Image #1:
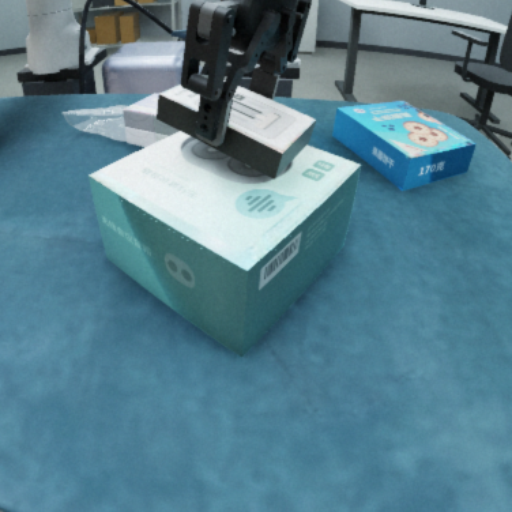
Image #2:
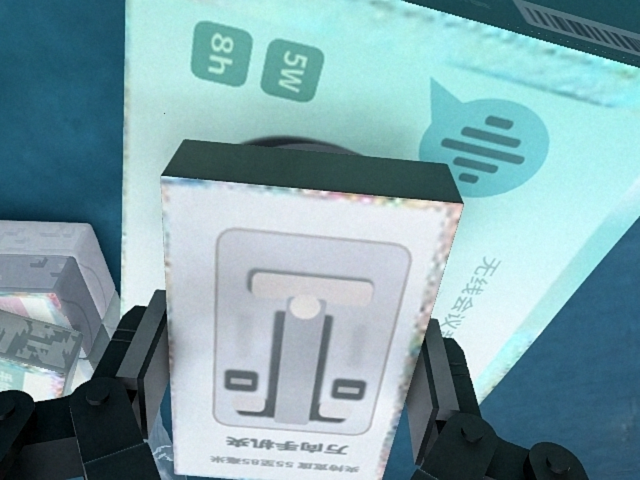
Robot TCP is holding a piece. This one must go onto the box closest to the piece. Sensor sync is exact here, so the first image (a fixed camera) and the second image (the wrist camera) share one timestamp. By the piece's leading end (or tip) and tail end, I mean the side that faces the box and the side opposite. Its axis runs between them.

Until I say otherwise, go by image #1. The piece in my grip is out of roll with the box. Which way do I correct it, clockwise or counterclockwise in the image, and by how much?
Clockwise, by 8°.

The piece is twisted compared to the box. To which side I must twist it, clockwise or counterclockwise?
Clockwise

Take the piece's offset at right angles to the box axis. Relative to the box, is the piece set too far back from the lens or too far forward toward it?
Too far back from the lens, 20.7 mm.

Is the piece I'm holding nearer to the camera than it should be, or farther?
It's farther than it should be.

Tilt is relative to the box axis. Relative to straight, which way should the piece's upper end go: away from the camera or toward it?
Its upper end should go away from the camera.

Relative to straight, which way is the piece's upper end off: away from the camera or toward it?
Its upper end is off toward the camera.

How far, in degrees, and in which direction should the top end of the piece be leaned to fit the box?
10° to the left

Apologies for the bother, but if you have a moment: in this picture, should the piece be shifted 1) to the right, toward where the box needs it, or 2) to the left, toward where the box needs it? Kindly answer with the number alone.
2

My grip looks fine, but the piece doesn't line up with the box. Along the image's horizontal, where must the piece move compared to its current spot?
To the left of it.

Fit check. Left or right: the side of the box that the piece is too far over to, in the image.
Right
